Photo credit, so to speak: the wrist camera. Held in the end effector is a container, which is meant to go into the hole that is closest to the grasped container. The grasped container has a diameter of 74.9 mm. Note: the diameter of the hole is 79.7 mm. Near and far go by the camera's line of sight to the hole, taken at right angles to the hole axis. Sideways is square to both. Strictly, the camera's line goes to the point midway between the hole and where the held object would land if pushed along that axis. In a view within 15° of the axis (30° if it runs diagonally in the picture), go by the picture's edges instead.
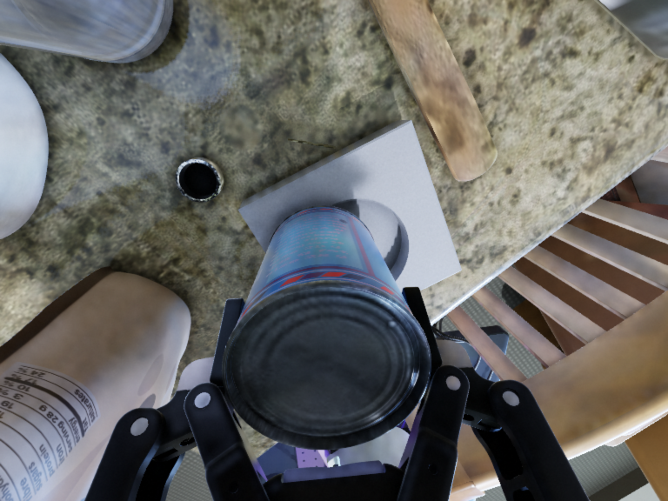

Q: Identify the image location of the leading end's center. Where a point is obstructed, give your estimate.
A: (322, 258)
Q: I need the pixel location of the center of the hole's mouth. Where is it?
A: (355, 253)
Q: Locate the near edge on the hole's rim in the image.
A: (336, 203)
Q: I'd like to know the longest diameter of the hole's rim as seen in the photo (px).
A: 112 px
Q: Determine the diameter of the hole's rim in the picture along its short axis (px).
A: 101 px
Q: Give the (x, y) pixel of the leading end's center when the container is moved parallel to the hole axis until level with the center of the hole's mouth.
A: (321, 256)
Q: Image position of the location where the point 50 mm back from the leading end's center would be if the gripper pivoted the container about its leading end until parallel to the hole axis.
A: (332, 294)
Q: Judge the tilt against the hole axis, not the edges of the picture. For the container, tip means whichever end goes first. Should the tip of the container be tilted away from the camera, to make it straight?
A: No
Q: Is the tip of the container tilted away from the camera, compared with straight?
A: Yes
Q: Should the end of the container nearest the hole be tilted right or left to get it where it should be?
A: left
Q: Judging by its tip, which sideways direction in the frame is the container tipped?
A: Right
